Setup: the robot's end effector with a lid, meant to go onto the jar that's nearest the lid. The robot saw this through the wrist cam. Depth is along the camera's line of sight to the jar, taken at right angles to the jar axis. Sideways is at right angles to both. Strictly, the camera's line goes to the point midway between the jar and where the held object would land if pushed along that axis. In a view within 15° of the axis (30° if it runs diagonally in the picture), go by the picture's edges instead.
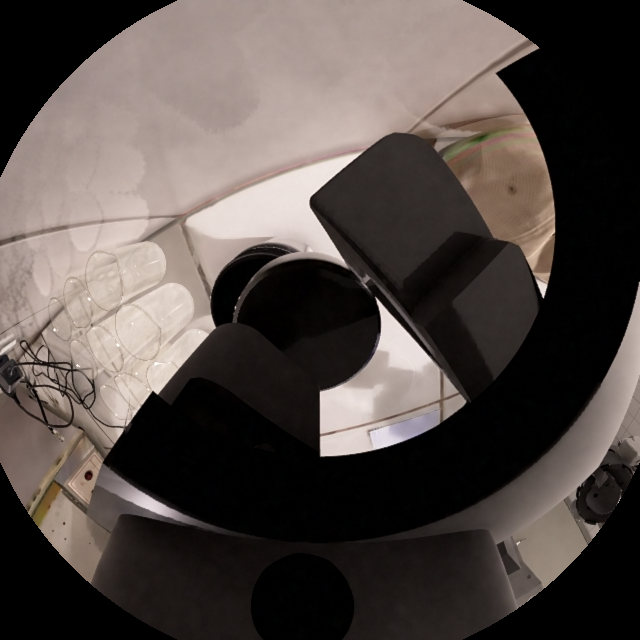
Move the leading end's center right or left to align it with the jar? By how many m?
Left, 0.0221 m
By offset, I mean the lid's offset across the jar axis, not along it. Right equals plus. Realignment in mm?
-22.1 mm
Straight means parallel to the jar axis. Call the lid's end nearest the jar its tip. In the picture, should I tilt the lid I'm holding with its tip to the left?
No
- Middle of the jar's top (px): [261, 311]
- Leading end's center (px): [306, 319]
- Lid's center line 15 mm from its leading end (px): [307, 334]
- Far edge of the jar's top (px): [249, 358]
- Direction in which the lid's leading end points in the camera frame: [-0.06, -0.42, 0.90]
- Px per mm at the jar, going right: 2.0
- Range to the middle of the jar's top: 12.2 cm
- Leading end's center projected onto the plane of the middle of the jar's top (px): [307, 316]
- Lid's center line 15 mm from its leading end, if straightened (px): [305, 333]
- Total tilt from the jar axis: 4°
